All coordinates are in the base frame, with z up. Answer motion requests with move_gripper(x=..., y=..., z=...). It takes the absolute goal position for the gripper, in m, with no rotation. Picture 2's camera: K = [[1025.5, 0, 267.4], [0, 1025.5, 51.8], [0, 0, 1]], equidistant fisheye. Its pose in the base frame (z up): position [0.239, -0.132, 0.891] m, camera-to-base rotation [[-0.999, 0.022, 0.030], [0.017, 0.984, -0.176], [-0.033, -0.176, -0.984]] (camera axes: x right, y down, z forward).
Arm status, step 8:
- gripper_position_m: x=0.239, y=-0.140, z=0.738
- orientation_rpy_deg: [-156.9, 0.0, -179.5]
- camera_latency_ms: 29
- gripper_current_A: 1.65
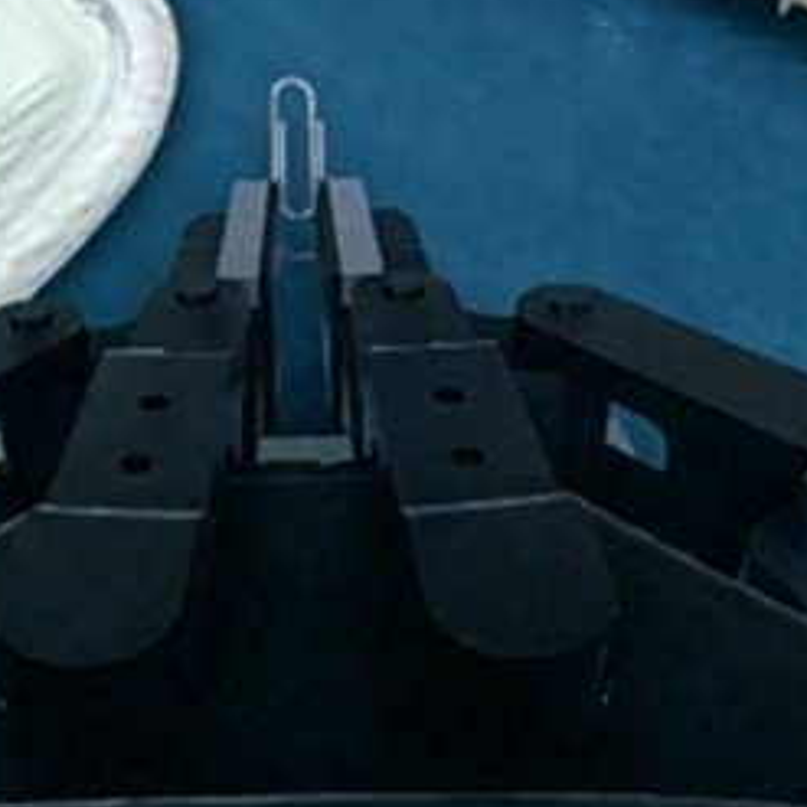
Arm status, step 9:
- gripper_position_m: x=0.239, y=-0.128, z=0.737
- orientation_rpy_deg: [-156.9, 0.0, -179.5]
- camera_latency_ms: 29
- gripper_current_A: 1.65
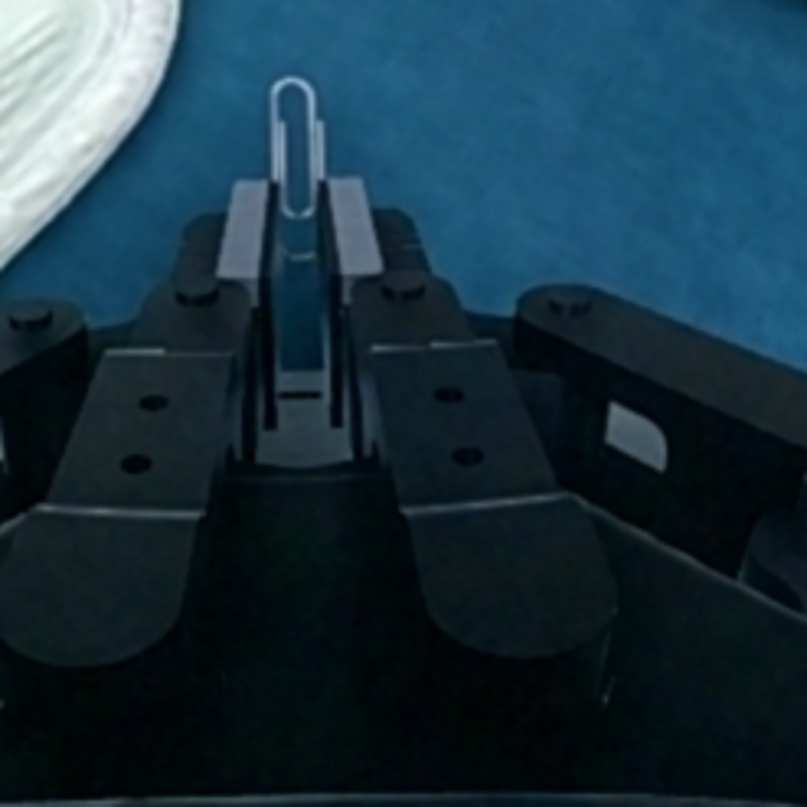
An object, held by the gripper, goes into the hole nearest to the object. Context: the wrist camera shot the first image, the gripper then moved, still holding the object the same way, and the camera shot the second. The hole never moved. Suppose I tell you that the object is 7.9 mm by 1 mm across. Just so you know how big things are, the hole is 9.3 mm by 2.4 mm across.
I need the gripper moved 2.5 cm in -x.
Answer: move_gripper(x=0.214, y=-0.128, z=0.737)
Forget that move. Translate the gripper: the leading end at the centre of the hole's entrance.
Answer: move_gripper(x=0.241, y=-0.106, z=0.733)
